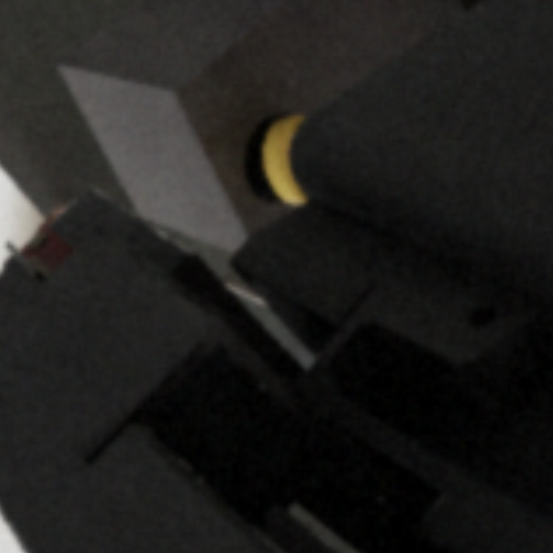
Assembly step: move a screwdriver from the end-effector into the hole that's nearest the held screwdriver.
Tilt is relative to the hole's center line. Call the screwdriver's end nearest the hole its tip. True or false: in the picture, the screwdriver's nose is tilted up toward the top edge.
False
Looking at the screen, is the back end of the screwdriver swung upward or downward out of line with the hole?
upward
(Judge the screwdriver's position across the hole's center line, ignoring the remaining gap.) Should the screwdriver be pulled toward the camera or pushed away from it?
pushed
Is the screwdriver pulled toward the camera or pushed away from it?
pulled
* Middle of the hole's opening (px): (279, 157)
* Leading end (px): (286, 162)
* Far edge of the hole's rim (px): (310, 165)
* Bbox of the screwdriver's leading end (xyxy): [258, 120, 313, 204]
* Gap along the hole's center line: 0.47 cm
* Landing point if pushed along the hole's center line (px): (267, 157)
